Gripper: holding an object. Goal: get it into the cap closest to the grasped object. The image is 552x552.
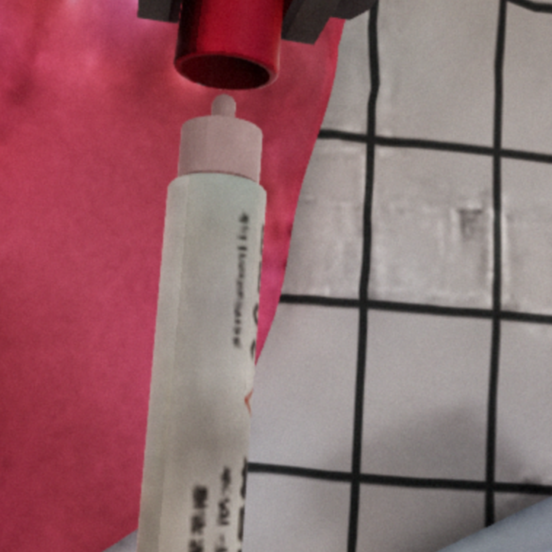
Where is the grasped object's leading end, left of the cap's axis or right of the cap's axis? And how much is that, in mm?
Right, 0.3 mm
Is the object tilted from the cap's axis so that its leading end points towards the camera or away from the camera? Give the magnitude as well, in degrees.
Away, 3.7°
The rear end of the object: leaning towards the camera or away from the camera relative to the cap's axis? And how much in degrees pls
Towards, 3.7°
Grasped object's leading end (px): (224, 94)
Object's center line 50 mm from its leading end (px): (200, 415)
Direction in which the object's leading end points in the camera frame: [0.07, -0.98, 0.19]
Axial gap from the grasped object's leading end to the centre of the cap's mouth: 3.5 mm
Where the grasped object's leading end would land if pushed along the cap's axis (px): (227, 72)
